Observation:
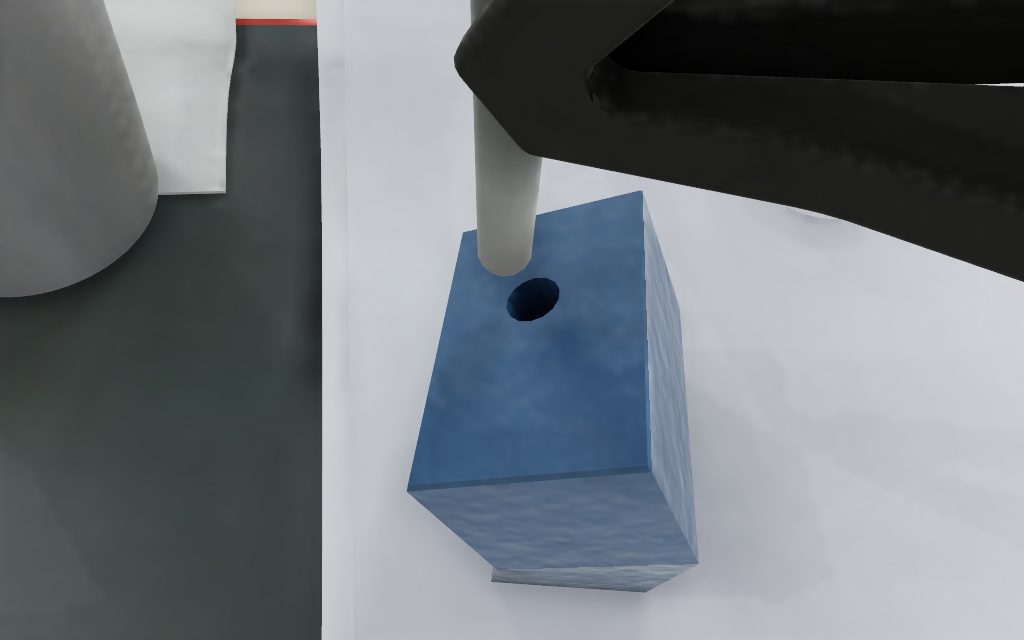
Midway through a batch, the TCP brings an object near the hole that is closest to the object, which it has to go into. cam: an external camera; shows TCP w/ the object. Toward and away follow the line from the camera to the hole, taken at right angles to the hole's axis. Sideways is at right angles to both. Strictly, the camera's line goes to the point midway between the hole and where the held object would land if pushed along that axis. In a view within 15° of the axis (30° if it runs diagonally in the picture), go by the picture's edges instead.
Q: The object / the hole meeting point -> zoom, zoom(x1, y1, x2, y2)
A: zoom(340, 140, 590, 390)
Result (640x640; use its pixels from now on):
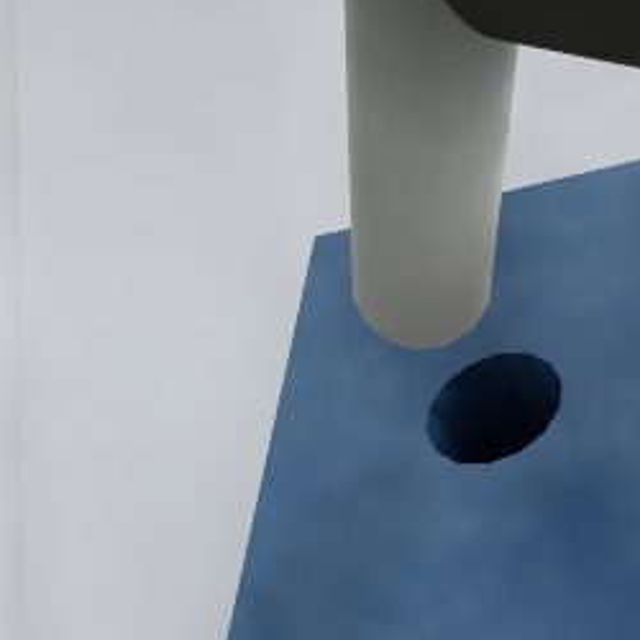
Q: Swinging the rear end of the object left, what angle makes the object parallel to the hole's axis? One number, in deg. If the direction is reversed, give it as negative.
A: 16
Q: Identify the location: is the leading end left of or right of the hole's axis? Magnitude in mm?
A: 0.5 mm left
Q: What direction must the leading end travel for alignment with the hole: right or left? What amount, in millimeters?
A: 0.5 mm right
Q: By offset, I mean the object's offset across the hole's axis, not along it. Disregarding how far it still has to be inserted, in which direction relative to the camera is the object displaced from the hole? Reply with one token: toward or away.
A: away
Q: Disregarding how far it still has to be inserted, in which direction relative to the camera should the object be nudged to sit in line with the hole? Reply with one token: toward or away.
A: toward
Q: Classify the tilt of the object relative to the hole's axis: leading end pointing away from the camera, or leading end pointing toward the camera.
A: Away
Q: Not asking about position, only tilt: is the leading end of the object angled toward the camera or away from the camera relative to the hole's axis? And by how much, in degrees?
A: 24 degrees away
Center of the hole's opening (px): (493, 407)
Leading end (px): (421, 294)
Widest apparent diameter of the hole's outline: 144 px
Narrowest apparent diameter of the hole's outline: 99 px
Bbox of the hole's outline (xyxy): [426, 352, 561, 464]
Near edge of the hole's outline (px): (519, 452)
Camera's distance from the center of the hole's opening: 11.6 cm
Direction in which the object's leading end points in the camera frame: [-0.03, 0.42, 0.91]
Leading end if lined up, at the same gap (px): (440, 312)
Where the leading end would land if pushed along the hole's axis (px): (474, 388)
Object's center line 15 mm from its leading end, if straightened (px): (325, 125)
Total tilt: 29 degrees
